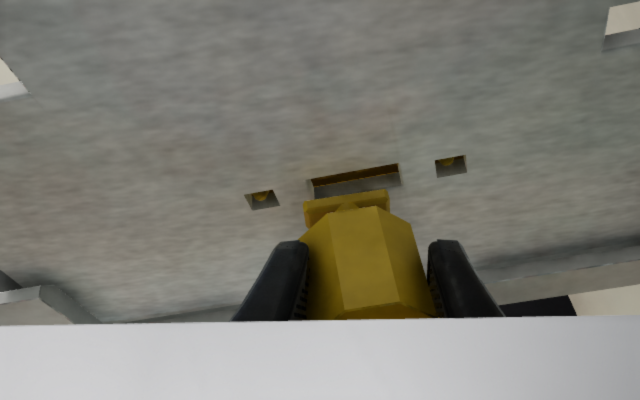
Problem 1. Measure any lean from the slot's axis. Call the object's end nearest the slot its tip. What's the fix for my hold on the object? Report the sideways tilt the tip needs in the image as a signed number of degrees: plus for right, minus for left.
4°
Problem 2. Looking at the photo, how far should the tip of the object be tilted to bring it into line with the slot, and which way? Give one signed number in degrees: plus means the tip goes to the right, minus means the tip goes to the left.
4°
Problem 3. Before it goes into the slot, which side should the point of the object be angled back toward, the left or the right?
It should be angled back toward the right.
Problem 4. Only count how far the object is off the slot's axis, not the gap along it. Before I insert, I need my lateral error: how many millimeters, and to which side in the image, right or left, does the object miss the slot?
2.8 mm, left
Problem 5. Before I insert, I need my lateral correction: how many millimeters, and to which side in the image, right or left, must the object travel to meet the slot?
2.8 mm, right
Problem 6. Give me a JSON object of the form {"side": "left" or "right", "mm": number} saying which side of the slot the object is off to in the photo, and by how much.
{"side": "left", "mm": 2.8}
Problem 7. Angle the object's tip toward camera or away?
toward
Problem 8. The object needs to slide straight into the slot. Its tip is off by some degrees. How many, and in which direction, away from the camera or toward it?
9 degrees, away from the camera.
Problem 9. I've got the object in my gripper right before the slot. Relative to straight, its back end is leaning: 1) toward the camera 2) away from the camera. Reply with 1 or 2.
1
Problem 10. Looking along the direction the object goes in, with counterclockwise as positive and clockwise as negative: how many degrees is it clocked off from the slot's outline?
-8°
